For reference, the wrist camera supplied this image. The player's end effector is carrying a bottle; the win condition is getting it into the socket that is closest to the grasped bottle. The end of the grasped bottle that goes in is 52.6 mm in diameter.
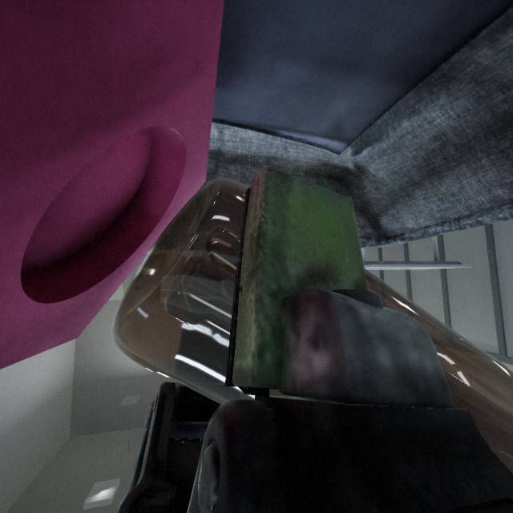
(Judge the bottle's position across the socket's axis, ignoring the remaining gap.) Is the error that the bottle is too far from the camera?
No
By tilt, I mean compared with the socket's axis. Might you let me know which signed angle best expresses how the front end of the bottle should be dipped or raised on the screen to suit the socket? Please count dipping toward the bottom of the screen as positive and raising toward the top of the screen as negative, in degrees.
-3°
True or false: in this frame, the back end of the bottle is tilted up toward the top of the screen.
True
